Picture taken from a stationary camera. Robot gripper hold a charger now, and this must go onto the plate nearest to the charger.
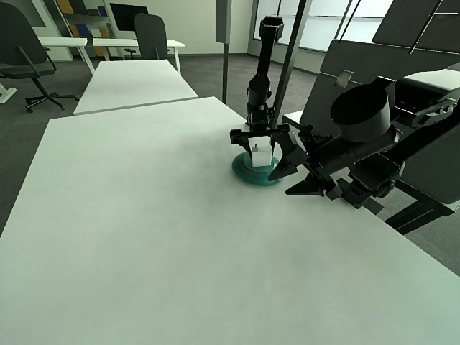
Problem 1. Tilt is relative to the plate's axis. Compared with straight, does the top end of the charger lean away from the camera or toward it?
toward
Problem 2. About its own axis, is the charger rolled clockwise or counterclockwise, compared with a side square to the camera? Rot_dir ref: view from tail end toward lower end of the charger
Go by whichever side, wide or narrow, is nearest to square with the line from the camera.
counterclockwise
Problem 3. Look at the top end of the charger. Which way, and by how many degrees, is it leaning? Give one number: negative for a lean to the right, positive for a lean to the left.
+8.7°
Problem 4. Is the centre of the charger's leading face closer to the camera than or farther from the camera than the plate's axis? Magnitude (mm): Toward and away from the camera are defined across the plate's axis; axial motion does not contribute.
Unclear from this view: probably between 27.0 mm closer and 5.0 mm closer. I'd look again from closer, or from another side.
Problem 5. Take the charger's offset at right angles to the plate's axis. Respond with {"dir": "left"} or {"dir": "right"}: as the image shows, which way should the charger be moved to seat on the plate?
{"dir": "left"}
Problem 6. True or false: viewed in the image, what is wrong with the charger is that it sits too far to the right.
True
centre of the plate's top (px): x=258, y=162
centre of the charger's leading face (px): x=261, y=163
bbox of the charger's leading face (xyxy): [251, 159, 270, 167]
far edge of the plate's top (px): x=260, y=152
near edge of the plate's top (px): x=255, y=173
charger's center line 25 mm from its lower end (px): x=261, y=157
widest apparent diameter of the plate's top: 34 px
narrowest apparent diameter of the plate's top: 21 px
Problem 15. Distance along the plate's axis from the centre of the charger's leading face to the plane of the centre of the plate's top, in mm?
Can't tell exactly at this size: about 3 to 57 mm. A closer look would settle it.
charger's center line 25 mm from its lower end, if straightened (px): x=262, y=157
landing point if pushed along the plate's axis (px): x=260, y=165
